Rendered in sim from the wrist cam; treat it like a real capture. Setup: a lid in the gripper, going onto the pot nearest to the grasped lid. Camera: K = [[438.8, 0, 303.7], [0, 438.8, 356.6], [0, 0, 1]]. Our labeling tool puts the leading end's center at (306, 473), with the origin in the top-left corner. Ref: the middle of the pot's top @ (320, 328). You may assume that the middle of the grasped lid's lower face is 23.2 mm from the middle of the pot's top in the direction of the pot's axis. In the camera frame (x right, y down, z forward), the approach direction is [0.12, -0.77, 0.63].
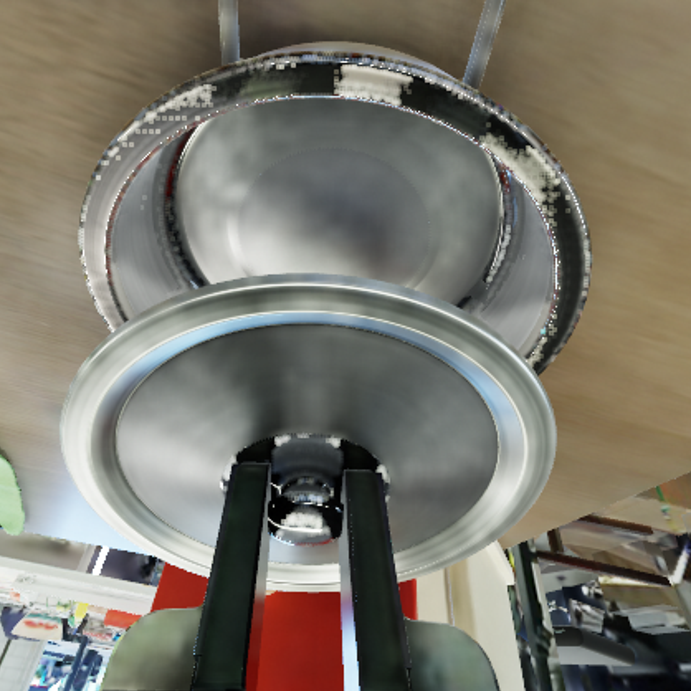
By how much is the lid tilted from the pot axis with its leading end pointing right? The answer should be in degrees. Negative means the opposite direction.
-5
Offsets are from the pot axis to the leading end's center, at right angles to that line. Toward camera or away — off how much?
21.3 mm away from the camera.
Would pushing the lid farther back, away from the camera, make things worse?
Yes
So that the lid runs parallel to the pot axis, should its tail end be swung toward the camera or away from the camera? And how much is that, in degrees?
Away, 12 deg
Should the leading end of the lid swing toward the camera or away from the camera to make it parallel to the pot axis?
Toward
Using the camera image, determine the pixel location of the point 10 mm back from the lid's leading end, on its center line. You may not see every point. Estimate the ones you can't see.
(305, 515)
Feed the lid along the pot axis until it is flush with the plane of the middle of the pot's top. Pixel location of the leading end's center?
(316, 386)
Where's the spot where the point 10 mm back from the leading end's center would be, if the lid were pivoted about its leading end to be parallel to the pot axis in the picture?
(300, 520)
